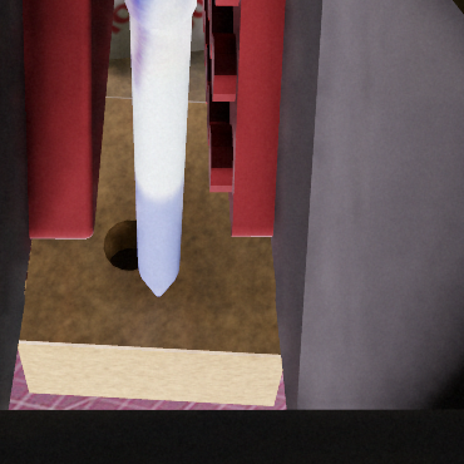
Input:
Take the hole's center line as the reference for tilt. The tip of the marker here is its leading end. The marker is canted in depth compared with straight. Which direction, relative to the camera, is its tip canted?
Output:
Away from the camera

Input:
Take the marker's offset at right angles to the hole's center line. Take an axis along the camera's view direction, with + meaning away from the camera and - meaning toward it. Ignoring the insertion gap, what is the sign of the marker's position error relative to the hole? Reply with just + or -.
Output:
-

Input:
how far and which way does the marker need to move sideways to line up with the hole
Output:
5 mm left
